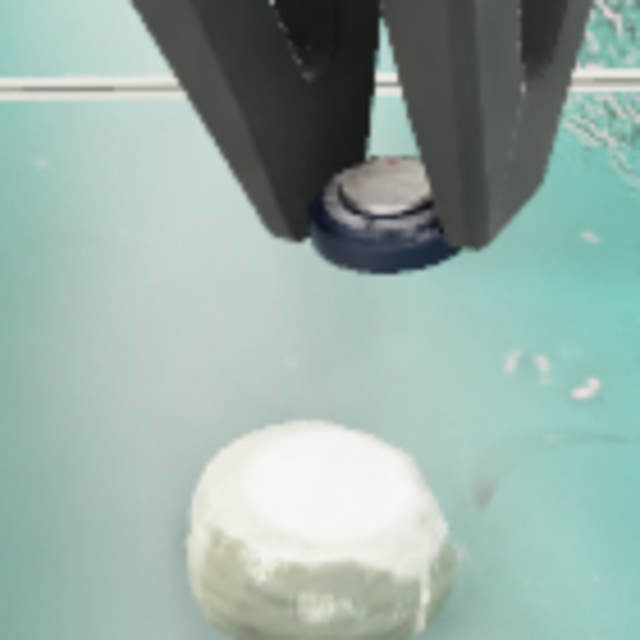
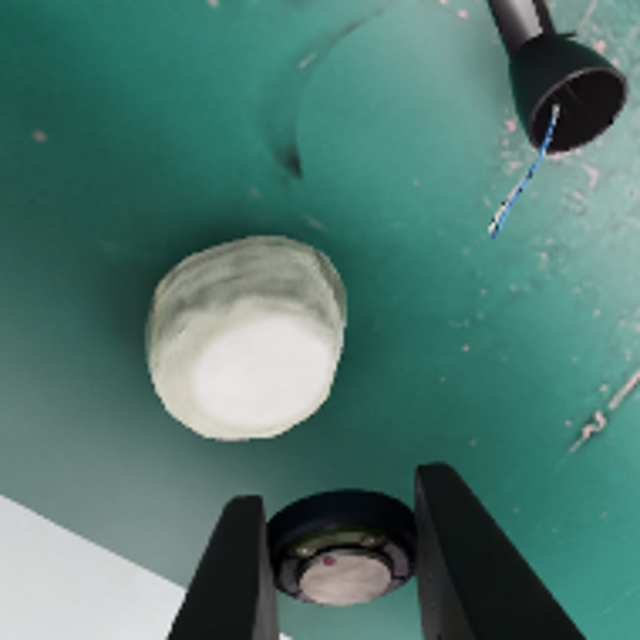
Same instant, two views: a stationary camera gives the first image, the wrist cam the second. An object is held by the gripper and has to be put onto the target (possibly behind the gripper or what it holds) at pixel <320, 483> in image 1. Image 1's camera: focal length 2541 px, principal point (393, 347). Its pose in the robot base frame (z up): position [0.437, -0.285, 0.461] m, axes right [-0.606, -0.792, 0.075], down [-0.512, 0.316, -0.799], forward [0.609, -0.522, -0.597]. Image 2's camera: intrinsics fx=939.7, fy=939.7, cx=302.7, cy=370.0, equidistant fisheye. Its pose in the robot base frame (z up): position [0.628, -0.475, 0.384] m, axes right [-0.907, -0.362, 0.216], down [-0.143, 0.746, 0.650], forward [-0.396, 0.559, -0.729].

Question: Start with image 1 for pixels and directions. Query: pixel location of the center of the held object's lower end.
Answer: (394, 228)

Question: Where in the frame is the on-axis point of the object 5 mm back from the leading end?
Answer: (389, 182)

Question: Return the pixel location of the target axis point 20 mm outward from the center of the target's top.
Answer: (332, 321)

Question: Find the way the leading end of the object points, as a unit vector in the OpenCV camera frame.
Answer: [0.08, 0.82, 0.56]

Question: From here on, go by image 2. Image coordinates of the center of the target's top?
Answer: (256, 381)

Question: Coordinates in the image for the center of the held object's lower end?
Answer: (341, 539)

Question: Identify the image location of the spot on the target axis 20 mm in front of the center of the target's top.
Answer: (290, 503)

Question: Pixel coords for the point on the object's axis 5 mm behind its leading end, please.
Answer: (345, 581)

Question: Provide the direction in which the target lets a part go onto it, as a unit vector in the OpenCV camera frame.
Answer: [-0.22, -0.65, 0.73]

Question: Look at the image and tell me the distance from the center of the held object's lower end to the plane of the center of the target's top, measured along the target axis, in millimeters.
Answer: 29 mm

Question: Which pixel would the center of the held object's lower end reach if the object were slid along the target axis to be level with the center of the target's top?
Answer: (281, 349)

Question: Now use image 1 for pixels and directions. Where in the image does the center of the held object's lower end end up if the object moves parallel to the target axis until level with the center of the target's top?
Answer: (372, 471)

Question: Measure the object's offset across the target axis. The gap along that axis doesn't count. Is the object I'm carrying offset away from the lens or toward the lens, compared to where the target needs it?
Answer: It's offset away from the lens.

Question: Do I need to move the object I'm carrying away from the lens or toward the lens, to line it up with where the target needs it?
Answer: I need to move it toward the lens.

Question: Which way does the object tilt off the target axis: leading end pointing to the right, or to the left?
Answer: Right

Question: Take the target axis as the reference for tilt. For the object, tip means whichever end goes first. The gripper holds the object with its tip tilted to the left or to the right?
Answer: The tip is tilted to the right.

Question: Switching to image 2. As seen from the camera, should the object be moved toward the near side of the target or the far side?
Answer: far

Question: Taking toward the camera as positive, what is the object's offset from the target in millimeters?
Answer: 4 mm
